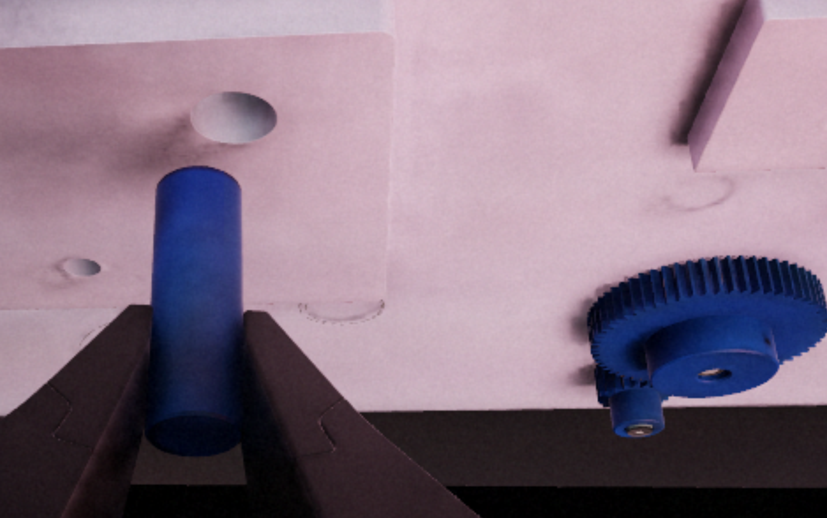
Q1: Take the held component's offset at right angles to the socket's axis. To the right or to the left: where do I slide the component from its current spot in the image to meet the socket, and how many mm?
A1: To the right, 6.1 mm
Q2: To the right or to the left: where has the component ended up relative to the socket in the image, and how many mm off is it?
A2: To the left, 6.1 mm
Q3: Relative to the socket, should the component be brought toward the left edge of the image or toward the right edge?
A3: It should be brought toward the right edge.
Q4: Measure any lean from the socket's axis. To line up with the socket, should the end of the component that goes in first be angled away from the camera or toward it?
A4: toward
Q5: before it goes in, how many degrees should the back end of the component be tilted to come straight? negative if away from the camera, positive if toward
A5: -7°
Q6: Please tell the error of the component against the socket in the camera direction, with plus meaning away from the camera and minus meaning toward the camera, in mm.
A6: -7.6 mm
